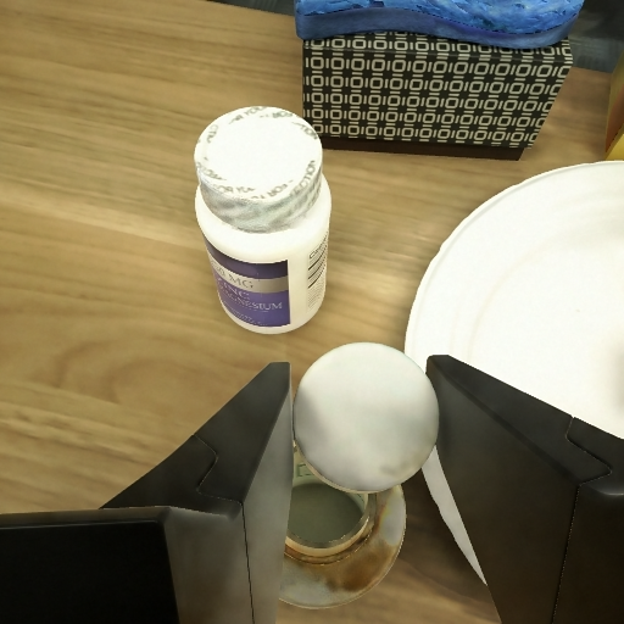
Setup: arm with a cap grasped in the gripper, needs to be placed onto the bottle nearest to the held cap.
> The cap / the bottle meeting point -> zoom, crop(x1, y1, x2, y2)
crop(180, 324, 480, 624)
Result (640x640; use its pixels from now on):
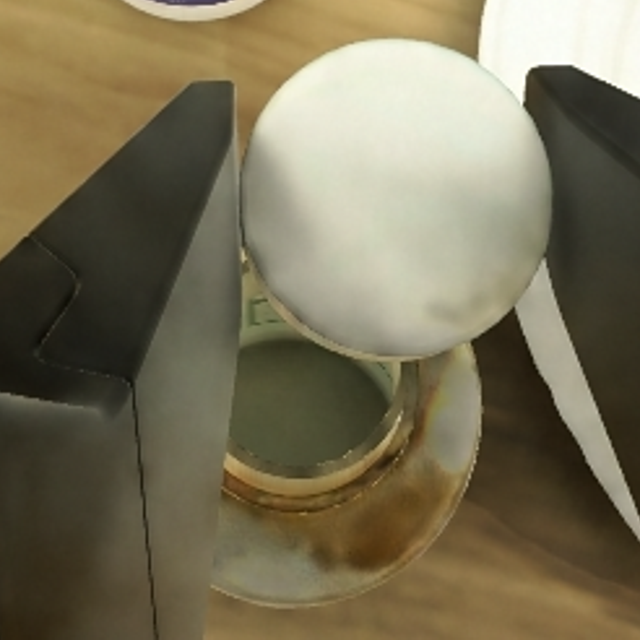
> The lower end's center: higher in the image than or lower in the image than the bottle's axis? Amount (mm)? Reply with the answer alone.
Higher, 11.4 mm
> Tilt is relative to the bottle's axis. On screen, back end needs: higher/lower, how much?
Higher, 11°
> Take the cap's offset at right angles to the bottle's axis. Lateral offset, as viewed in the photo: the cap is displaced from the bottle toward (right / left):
Right
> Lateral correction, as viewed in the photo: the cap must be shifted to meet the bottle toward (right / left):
Left
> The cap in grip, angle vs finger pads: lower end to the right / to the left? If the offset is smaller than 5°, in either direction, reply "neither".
neither
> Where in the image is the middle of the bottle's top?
(298, 357)
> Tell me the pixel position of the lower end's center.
(385, 205)
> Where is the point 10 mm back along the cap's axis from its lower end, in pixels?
(395, 193)
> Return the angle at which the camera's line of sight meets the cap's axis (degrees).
7°
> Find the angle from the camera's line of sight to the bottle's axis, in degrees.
10°
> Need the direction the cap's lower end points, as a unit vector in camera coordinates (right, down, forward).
[0.00, 0.28, 0.96]
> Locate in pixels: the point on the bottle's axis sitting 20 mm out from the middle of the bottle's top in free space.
(304, 312)
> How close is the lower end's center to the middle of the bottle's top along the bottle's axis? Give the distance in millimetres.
Can't tell exactly from nearly end-on: probably 3 to 16 mm. A side view would settle it.
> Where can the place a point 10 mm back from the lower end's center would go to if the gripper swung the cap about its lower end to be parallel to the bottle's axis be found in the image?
(396, 169)
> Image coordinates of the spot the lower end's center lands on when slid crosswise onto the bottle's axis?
(301, 332)
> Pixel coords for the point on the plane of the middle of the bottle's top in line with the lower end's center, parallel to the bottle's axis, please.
(375, 240)
